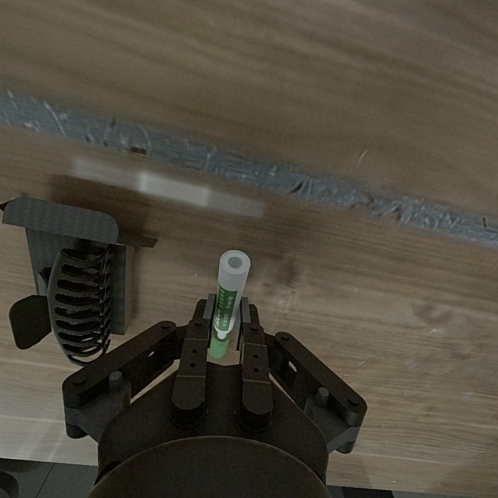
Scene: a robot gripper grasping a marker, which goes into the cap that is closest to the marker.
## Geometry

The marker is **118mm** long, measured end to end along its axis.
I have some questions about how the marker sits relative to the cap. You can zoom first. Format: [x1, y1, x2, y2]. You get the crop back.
[160, 290, 260, 390]
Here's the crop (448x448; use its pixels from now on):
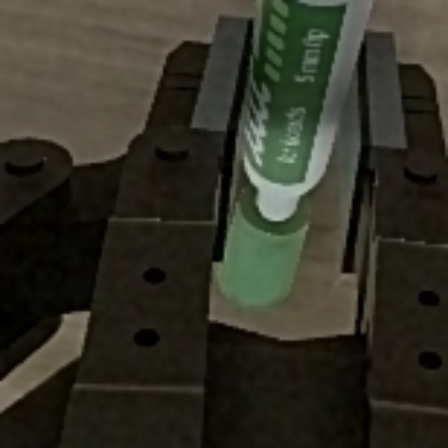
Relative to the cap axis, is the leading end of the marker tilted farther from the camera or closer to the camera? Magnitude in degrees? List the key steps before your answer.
If it were straight, the marker would be seen about 43° from end-on
It's seen about 21° from end-on
Its back end leans 43 - 21 = 22° closer to the camera, so its leading end points farther from the camera
Final answer: farther, 22°
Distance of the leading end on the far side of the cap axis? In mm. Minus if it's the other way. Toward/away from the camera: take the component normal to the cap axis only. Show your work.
Leading end at (270, 216), cap at (275, 205)
Gap along the axis ≈ 2.3 mm
Pushed straight in, it lands at (268, 224)
Its miss has a component of 20.2 px closer to the camera
Scale that way ≈ 3.7 px/mm
Offset = 20.2 / 3.7 = 5.5 mm
Final answer: -5.5
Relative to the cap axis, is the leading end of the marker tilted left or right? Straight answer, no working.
right
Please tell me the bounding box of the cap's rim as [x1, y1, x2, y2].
[253, 187, 297, 223]
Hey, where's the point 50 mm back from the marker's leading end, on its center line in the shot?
(289, 107)
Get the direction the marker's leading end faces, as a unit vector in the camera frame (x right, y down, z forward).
[-0.15, 0.64, 0.75]
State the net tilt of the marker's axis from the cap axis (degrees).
21°
